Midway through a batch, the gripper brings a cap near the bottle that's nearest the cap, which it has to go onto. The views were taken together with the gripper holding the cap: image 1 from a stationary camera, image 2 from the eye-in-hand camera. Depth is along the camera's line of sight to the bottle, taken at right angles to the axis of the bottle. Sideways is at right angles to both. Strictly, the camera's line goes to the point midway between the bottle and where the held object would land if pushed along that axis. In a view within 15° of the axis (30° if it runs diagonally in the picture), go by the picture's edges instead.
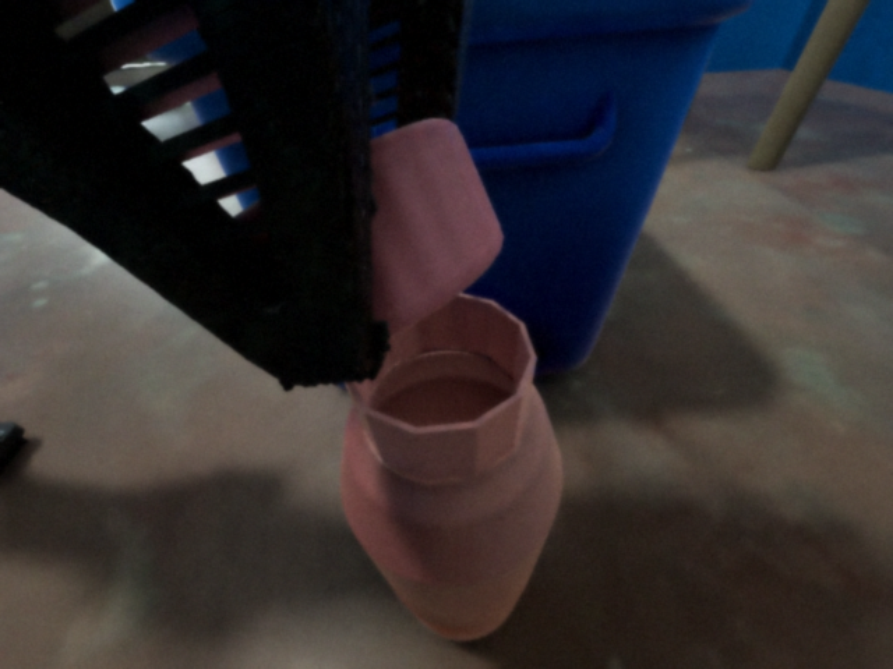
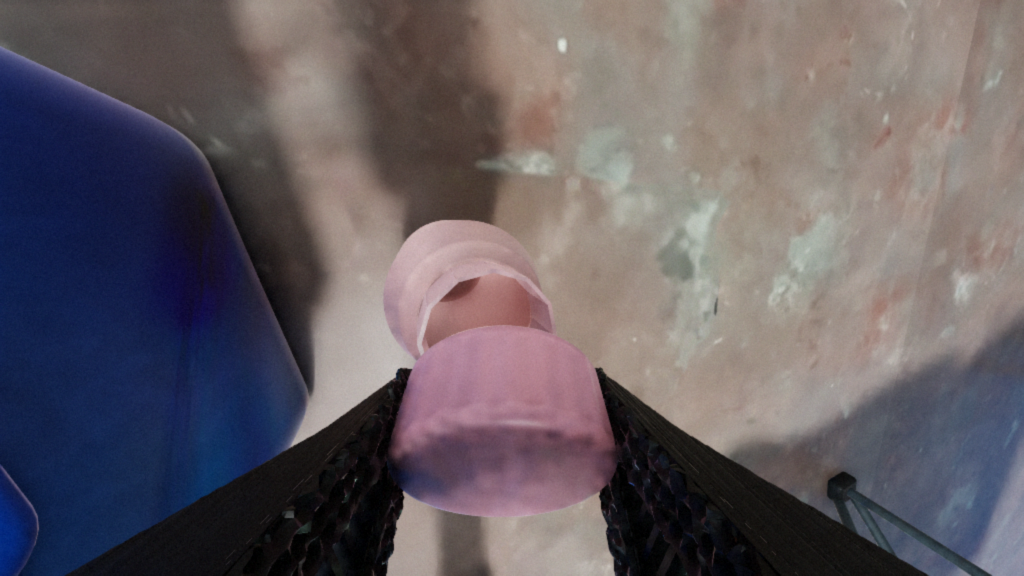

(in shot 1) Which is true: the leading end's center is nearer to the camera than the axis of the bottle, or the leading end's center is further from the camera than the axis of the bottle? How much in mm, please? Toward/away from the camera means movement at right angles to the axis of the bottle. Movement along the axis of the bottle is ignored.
2.4 mm further
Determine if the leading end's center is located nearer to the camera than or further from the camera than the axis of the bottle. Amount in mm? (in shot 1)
2.4 mm further
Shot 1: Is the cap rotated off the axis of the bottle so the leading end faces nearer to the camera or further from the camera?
Nearer
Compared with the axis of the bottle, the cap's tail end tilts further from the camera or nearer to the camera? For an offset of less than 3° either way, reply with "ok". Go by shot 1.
Further
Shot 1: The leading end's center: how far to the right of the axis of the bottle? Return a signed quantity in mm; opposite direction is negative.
-8.1
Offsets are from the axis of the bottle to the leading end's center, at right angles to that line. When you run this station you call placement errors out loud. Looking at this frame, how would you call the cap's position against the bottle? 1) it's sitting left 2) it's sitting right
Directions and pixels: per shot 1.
1
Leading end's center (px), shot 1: (395, 297)
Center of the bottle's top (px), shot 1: (437, 348)
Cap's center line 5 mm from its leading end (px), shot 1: (383, 278)
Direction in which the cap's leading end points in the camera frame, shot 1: [0.45, 0.82, 0.37]
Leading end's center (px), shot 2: (504, 385)
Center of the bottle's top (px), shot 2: (491, 339)
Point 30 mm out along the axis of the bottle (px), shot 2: (518, 382)
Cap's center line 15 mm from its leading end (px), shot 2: (503, 435)
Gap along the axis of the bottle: 15.8 mm
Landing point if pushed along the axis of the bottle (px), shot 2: (492, 362)
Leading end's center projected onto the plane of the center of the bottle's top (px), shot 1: (405, 347)
